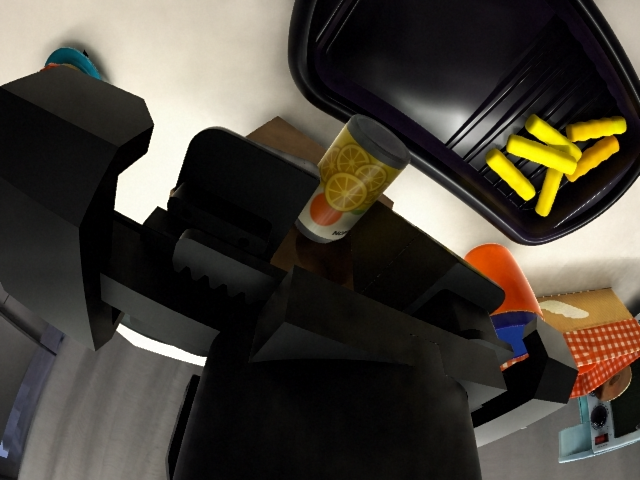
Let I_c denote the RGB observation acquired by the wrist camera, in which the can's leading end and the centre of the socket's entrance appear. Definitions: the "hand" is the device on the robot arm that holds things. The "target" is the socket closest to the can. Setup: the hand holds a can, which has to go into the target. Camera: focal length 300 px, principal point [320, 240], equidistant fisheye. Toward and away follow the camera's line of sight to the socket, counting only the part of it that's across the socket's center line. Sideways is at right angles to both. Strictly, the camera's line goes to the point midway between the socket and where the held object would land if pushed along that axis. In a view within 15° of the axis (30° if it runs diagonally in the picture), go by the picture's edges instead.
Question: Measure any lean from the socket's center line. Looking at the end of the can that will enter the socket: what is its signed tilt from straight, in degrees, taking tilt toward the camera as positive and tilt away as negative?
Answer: 5°

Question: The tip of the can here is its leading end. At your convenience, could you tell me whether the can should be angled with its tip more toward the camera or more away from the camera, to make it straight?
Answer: Away

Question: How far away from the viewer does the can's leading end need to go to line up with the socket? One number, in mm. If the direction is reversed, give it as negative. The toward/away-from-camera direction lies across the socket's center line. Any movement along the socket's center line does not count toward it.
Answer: -1.8

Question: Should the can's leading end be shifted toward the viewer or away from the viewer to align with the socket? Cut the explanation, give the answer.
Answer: toward
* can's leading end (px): [314, 223]
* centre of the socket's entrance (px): [327, 253]
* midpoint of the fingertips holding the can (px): [337, 185]
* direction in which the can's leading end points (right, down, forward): [-0.50, 0.59, 0.63]
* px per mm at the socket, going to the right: 2.1
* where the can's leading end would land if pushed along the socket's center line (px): [307, 231]
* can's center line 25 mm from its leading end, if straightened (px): [343, 189]
